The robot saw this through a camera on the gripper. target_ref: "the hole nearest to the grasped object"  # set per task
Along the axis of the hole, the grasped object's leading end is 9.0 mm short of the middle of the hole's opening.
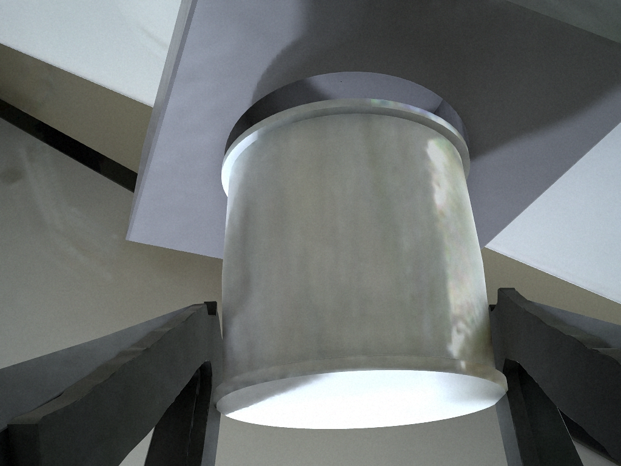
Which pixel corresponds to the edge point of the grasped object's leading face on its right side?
(467, 164)
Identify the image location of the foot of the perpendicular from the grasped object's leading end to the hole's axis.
(348, 199)
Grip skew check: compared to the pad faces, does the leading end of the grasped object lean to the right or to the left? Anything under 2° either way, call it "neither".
neither
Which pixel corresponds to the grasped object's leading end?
(344, 173)
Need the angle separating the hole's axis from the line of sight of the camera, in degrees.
49°
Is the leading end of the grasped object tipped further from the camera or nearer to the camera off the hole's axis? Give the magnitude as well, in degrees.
Nearer, 9°
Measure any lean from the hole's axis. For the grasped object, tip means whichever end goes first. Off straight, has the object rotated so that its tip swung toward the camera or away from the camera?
Toward the camera
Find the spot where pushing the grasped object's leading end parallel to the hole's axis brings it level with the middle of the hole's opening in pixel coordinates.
(342, 140)
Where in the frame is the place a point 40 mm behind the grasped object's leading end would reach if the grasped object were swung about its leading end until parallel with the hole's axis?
(355, 360)
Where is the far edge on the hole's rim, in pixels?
(350, 236)
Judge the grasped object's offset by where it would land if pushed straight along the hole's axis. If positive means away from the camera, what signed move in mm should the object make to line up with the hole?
+8.4 mm
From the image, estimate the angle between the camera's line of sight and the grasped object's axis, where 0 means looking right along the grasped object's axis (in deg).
59°
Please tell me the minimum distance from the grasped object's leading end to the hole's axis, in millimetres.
8.4 mm
